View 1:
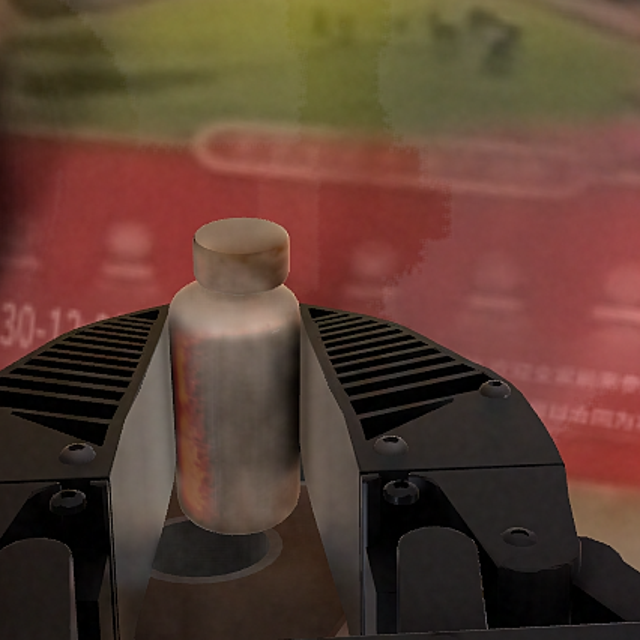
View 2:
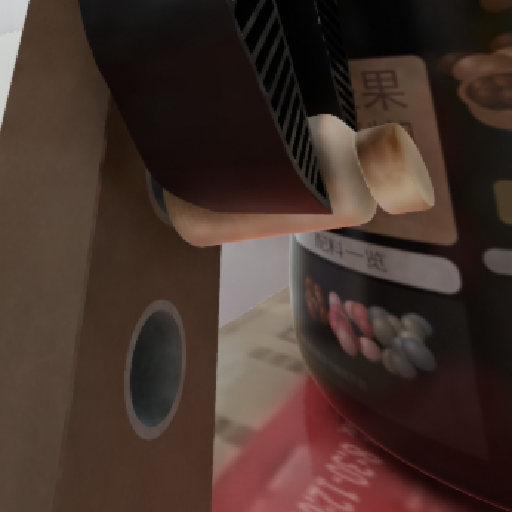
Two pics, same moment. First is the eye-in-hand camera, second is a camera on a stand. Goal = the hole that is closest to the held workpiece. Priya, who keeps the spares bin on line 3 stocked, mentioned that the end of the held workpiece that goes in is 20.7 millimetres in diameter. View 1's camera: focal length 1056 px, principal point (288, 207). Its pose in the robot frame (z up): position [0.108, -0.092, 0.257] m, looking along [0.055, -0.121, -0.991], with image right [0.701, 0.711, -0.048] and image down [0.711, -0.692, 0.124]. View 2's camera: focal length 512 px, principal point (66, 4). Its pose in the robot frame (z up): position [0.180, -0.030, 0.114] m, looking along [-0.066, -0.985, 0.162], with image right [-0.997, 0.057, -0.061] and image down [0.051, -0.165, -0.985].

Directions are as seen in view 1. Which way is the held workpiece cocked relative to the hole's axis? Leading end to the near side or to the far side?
Far side
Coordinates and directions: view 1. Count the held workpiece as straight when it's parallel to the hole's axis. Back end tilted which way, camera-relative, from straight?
Toward the camera.
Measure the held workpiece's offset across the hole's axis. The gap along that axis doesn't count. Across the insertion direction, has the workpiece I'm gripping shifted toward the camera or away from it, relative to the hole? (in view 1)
It has shifted away from the camera.
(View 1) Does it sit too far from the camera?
Yes.
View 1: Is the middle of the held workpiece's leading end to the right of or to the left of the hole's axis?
Right
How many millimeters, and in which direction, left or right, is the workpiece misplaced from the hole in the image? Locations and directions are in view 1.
5.9 mm, right
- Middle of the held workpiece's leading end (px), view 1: (238, 500)
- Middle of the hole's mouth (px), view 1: (204, 546)
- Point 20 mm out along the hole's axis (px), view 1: (201, 428)
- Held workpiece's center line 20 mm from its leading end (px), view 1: (236, 398)
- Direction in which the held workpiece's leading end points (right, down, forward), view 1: [0.00, 0.93, 0.37]
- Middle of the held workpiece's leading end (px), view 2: (185, 199)
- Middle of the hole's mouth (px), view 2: (173, 169)
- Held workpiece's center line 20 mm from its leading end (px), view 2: (265, 183)
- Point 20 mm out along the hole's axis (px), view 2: (252, 174)
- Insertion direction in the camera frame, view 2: [-0.76, 0.15, 0.64]
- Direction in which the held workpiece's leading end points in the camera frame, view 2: [-0.70, 0.39, 0.59]
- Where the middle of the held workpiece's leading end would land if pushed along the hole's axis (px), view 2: (165, 197)
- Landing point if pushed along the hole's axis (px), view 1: (239, 531)
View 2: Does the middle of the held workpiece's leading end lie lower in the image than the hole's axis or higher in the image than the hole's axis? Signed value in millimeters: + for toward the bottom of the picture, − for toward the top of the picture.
6.7
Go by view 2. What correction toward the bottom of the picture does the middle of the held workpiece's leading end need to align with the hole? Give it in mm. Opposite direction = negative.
-6.7
